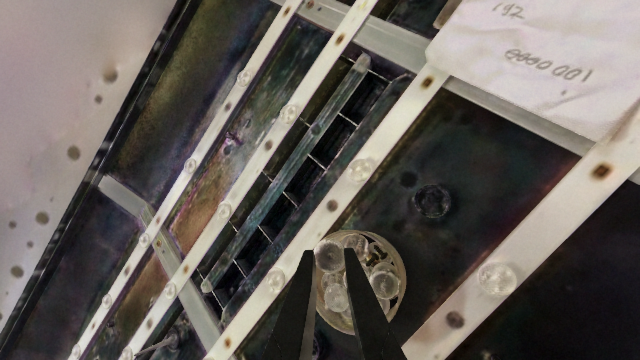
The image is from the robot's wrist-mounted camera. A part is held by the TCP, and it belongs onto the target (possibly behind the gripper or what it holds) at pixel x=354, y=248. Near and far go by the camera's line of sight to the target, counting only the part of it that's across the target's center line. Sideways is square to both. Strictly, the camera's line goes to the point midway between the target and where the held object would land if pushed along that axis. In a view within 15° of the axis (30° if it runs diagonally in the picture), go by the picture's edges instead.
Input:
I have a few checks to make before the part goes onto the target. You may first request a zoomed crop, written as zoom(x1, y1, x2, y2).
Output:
zoom(290, 200, 390, 300)
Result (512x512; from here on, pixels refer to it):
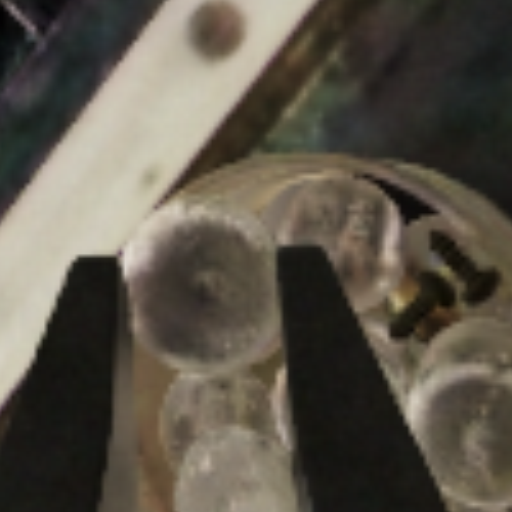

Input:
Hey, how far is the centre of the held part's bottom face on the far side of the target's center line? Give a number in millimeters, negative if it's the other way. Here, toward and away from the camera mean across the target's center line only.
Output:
0

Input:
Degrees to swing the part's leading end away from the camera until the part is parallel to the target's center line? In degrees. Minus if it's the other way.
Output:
-24
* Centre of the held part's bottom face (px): [204, 282]
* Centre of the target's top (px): [331, 246]
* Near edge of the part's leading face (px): [285, 255]
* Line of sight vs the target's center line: 21°
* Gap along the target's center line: 35 mm
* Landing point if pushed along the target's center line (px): [332, 247]
